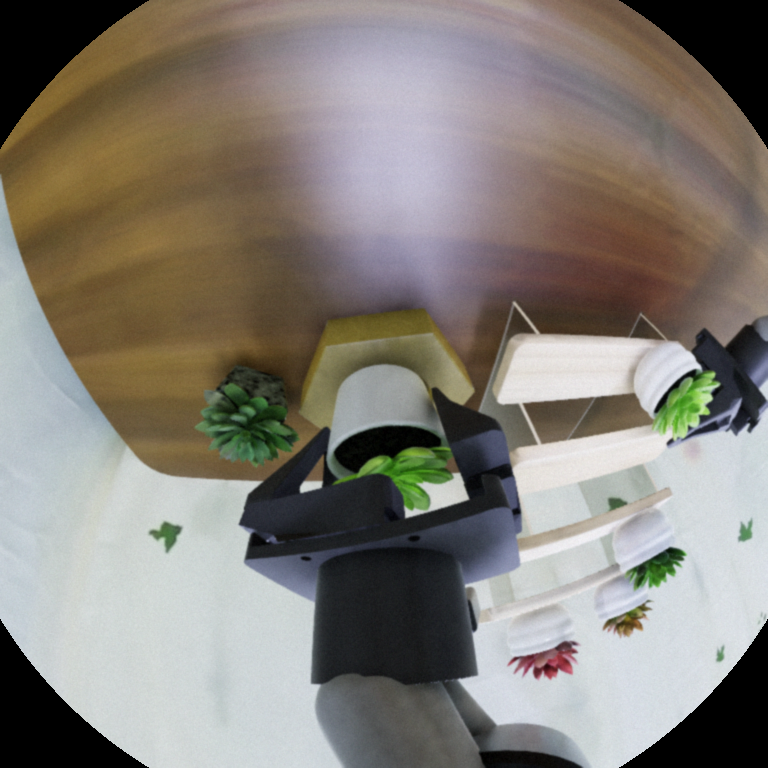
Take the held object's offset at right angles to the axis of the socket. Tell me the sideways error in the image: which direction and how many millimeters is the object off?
Left, 3 mm
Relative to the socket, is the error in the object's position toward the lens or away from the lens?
Toward the lens
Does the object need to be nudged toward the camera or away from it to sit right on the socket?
Away from it
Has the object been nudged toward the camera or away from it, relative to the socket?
Toward it
